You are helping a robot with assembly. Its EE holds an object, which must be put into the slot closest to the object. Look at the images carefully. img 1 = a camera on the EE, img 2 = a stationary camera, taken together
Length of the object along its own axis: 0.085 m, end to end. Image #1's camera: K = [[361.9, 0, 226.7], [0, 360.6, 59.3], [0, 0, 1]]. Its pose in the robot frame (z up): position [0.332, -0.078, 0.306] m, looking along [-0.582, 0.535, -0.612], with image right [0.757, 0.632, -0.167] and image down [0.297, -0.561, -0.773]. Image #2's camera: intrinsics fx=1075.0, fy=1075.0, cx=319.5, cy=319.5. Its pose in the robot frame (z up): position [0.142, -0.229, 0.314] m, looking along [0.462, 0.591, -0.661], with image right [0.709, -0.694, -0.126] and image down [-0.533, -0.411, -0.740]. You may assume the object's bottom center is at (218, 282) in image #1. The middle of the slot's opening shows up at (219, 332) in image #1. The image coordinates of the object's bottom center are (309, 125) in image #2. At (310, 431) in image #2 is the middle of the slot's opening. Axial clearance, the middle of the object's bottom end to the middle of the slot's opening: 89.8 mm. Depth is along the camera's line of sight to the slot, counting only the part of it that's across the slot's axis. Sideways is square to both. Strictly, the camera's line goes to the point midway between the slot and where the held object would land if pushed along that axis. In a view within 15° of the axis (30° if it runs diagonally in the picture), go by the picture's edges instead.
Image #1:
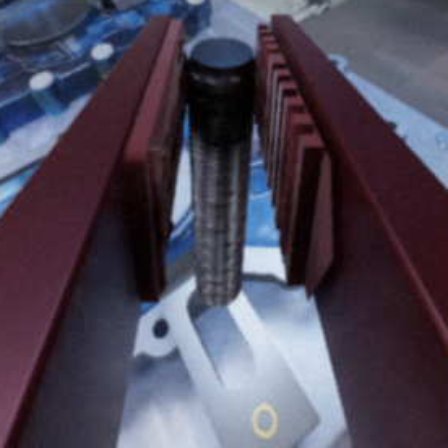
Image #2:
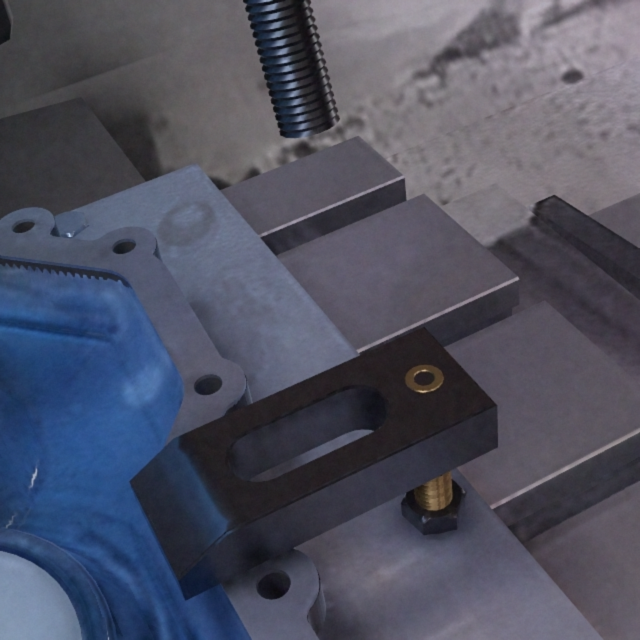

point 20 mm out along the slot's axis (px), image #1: (211, 319)
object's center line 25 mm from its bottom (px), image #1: (219, 234)
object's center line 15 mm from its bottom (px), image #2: (293, 64)
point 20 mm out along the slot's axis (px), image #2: (300, 381)
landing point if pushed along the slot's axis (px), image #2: (350, 388)
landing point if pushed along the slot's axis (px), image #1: (253, 356)

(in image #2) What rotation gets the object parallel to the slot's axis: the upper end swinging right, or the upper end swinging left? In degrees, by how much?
right, 5°

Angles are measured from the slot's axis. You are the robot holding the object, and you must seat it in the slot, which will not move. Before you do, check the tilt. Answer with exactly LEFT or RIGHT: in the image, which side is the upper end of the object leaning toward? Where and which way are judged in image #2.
LEFT

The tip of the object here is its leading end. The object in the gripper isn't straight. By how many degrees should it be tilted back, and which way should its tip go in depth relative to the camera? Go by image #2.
12°, tip away from the camera

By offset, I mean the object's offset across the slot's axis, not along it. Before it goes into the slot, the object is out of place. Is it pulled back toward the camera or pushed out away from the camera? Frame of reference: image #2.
Pushed out

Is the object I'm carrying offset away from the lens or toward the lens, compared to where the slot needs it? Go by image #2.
It's offset away from the lens.
